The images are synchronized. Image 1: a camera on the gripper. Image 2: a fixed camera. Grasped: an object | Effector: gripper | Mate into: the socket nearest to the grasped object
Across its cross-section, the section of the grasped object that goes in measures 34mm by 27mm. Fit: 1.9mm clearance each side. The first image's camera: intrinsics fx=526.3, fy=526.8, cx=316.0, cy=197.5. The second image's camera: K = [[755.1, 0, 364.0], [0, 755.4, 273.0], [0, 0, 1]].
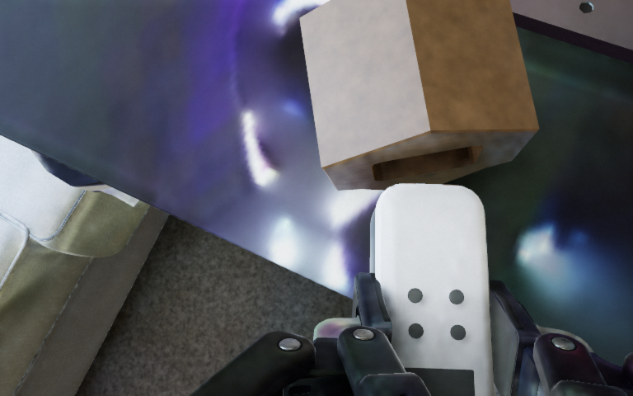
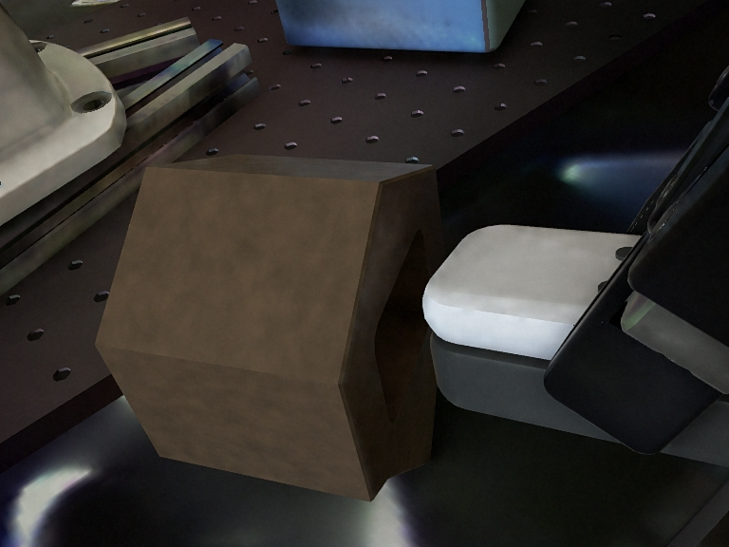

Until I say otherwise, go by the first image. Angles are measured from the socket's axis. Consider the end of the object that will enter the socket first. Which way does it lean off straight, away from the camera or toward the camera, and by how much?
Away from the camera, 8°
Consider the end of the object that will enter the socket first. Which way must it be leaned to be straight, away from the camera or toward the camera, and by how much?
Toward the camera, 8°
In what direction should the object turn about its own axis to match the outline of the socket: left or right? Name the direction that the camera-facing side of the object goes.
Left
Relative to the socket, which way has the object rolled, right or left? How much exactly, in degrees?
Right, 9°
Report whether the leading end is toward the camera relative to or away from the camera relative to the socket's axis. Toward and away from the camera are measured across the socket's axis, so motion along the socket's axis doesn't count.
Toward
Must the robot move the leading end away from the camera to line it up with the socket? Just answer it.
Yes
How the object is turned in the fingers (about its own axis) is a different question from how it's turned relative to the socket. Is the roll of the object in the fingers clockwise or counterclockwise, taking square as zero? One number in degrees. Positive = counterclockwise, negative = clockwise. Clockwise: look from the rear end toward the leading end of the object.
0
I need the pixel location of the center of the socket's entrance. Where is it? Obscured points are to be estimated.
[425, 164]
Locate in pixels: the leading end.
[423, 193]
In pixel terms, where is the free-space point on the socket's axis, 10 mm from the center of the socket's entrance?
[430, 191]
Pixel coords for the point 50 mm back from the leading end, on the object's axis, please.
[427, 347]
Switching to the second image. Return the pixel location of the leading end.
[449, 308]
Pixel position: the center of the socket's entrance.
[406, 324]
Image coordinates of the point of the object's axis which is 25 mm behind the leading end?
[564, 325]
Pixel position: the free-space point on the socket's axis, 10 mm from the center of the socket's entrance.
[448, 329]
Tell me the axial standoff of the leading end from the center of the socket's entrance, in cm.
1.18 cm
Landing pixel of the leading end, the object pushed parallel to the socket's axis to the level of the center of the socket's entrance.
[397, 302]
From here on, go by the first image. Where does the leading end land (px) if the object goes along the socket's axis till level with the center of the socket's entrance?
[417, 159]
